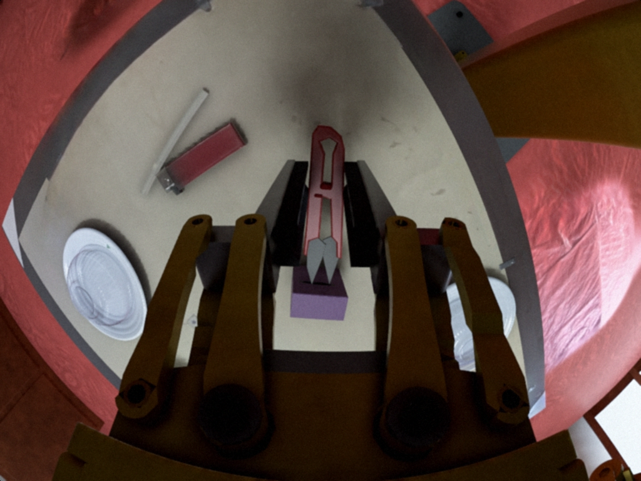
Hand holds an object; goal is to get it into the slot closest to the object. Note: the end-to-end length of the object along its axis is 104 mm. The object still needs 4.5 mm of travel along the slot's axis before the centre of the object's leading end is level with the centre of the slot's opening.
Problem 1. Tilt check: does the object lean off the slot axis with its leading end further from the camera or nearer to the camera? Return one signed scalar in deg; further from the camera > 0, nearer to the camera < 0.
9
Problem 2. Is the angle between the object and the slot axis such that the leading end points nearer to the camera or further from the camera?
further
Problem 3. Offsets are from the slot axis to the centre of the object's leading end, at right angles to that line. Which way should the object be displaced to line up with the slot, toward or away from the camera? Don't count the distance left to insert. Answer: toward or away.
away
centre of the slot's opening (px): [317, 283]
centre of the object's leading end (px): [320, 284]
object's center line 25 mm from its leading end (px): [322, 252]
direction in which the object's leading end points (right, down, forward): [-0.05, 0.89, 0.46]
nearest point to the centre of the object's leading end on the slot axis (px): [317, 277]
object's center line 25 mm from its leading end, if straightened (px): [325, 250]
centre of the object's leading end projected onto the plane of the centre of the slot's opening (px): [319, 289]
